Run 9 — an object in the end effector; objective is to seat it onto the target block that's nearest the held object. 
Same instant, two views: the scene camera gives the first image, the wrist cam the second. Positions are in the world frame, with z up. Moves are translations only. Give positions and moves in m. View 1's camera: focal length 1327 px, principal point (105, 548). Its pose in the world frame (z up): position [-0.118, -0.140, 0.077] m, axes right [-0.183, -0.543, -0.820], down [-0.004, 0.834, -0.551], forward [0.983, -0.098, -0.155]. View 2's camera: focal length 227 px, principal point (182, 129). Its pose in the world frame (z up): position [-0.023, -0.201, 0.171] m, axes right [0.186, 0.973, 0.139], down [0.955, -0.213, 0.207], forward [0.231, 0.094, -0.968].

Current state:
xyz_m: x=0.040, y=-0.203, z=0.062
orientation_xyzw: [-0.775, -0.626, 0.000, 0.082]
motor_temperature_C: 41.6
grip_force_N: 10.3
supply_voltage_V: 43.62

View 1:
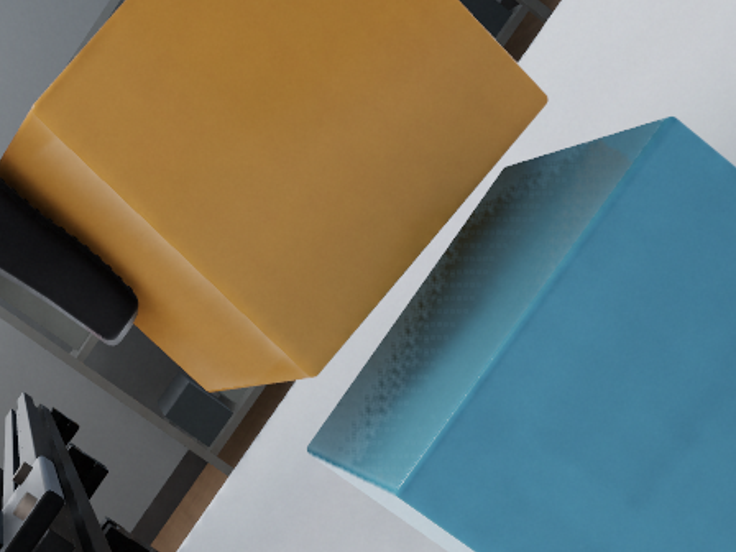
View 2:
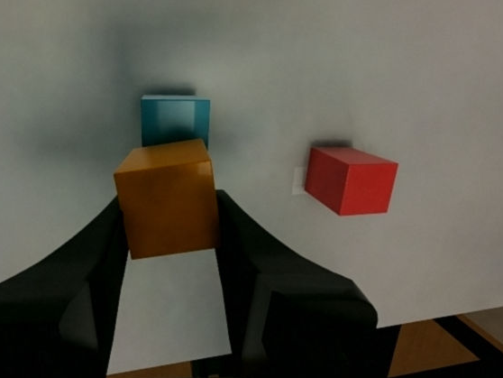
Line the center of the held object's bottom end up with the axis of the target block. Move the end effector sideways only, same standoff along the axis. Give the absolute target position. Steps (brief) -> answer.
Now at x=0.040, y=-0.203, z=0.062
Move by x=-0.023, y=0.007, z=0.000
x: 0.040 - 0.023 = 0.017
y: -0.203 + 0.007 = -0.196
z: 0.062 + 0.000 = 0.062
Answer: x=0.017, y=-0.196, z=0.062
